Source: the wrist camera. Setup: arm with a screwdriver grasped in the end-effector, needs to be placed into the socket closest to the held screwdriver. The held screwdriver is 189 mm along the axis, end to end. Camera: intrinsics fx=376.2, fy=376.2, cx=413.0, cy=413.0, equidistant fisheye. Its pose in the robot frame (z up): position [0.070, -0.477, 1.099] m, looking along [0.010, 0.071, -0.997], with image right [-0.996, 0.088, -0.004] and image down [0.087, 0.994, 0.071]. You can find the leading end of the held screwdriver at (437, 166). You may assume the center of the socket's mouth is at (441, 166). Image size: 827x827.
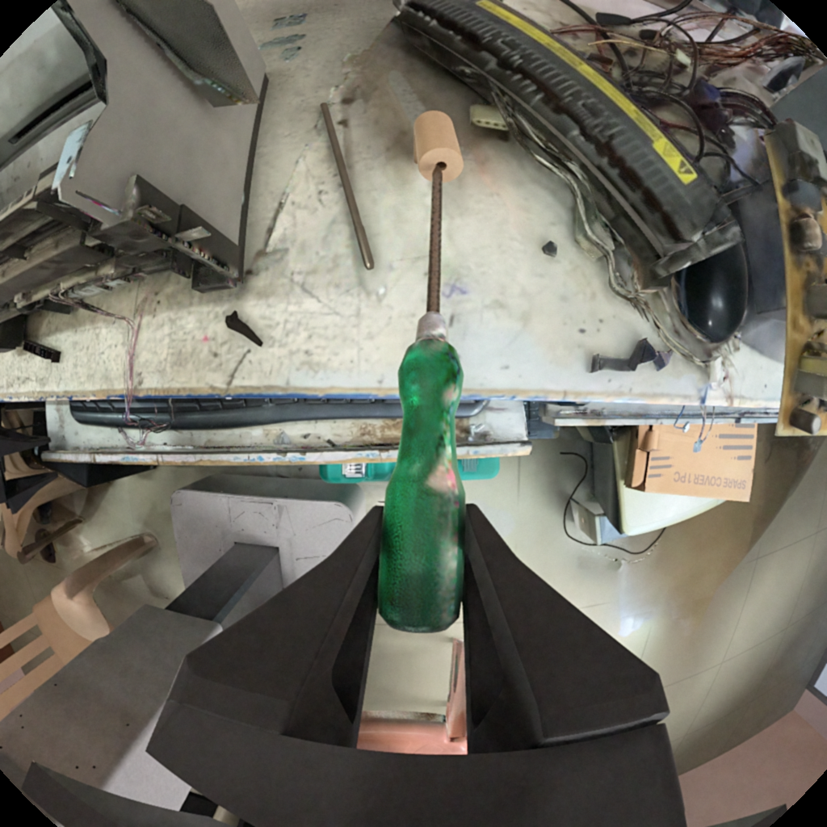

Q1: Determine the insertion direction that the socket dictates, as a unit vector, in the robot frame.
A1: [-0.03, -0.92, -0.39]

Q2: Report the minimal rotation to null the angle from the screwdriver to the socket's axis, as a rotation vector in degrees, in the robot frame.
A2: [1, -2, 5]

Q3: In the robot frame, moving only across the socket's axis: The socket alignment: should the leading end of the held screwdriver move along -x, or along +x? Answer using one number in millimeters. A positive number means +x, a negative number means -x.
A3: -1.8

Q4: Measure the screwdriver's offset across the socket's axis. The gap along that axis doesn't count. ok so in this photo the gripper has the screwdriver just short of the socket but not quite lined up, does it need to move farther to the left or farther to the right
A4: farther to the right

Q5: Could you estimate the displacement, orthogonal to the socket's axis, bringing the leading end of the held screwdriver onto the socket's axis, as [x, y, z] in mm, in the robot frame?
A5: [-1.8, 0.2, -0.4]

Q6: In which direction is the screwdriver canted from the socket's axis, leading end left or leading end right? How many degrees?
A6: 5.8° right

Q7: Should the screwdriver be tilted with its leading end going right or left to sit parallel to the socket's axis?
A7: left

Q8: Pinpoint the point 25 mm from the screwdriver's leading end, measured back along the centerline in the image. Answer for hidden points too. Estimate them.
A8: (436, 196)

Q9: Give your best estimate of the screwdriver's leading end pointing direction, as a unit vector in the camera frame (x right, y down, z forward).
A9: [0.05, -0.95, 0.31]

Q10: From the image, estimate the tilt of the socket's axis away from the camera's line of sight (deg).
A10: 33.8

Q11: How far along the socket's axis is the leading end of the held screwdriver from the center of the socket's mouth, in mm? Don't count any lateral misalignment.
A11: 0.9 mm

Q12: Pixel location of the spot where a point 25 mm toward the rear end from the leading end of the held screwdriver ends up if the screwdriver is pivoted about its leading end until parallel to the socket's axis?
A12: (442, 196)

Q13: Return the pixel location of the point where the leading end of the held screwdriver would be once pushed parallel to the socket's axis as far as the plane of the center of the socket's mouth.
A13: (437, 165)
